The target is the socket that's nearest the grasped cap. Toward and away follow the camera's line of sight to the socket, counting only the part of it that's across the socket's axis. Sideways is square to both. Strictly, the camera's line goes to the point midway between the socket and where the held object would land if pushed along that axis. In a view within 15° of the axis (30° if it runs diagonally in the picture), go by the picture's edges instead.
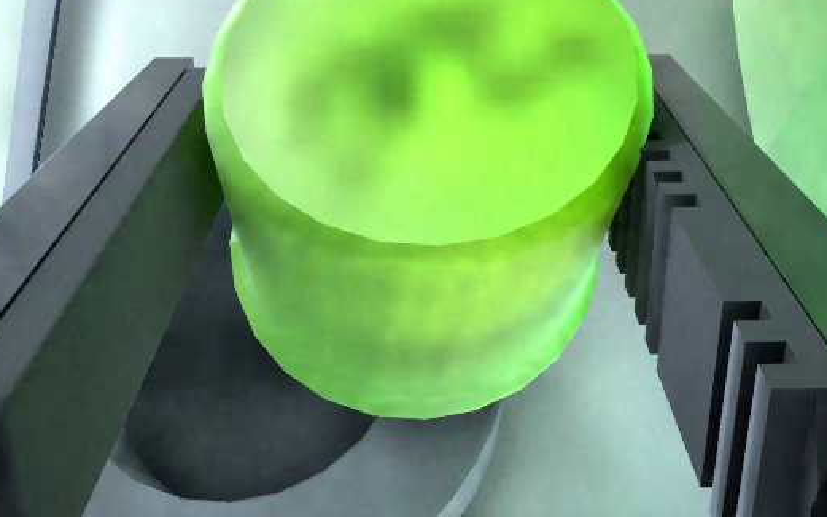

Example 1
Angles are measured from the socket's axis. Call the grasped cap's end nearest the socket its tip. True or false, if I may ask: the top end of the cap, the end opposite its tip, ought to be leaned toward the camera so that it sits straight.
True
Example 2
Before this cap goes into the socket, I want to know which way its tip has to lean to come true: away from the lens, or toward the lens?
Away from the lens
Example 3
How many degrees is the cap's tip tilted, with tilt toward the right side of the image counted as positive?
-4.4°
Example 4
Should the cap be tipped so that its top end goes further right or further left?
left
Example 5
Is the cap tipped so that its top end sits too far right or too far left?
right
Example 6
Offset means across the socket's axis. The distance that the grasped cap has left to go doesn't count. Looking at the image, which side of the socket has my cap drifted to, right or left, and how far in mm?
Right, 20.2 mm
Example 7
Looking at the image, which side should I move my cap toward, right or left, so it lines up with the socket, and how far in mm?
Left, 20.2 mm
